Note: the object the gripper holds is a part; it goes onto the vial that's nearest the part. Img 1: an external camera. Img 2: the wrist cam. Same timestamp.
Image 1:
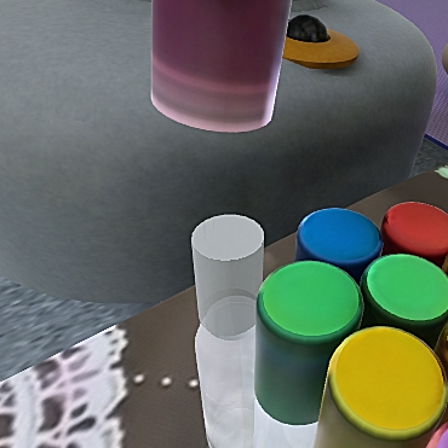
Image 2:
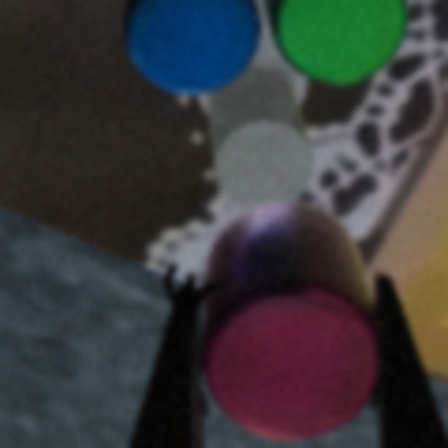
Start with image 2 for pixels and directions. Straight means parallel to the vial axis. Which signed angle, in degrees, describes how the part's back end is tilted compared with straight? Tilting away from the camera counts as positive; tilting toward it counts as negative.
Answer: -6°
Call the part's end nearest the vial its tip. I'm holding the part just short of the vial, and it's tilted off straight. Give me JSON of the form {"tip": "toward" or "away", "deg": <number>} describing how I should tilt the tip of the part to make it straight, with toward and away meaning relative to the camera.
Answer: {"tip": "toward", "deg": 6}
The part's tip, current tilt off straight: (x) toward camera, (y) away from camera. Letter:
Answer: y
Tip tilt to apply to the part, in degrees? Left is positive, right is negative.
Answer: +2°
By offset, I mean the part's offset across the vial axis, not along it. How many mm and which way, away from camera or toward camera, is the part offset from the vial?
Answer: 2 mm away from the camera.
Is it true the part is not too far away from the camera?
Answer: No
